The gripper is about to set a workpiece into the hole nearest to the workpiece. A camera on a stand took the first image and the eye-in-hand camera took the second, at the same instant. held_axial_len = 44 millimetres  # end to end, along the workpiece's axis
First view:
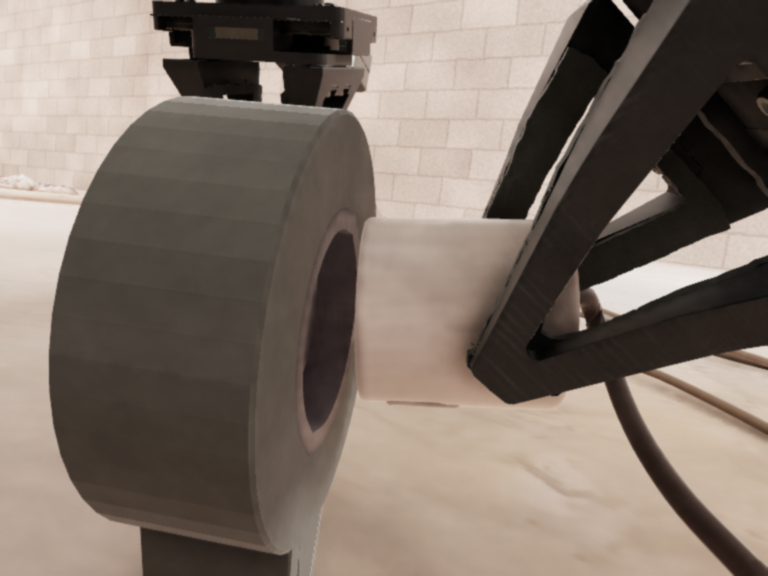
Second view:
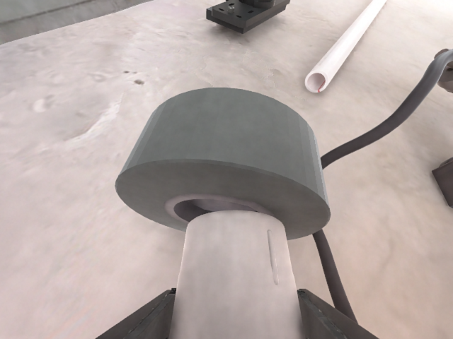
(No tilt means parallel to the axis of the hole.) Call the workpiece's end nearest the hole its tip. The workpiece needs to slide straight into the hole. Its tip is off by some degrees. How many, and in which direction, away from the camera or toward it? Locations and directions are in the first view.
5 degrees, toward the camera.
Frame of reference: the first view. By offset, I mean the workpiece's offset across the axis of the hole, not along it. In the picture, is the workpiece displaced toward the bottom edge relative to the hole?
No
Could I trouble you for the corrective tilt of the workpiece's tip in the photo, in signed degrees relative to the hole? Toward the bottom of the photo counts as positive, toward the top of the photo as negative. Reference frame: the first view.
-6°
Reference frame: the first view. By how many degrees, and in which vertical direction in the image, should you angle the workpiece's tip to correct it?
6° up
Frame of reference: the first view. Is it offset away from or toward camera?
Away
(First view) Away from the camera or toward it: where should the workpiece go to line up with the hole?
Toward it
